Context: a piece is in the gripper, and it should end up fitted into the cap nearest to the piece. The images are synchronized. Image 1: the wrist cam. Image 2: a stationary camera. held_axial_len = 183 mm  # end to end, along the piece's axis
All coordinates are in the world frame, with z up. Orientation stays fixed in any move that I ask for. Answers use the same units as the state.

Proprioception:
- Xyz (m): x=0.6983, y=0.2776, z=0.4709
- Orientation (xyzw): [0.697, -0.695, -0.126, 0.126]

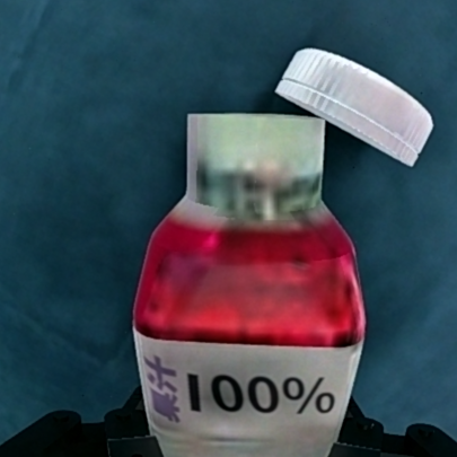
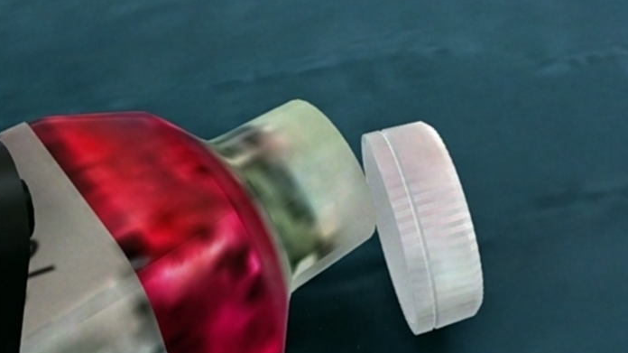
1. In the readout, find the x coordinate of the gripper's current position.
0.6983 m
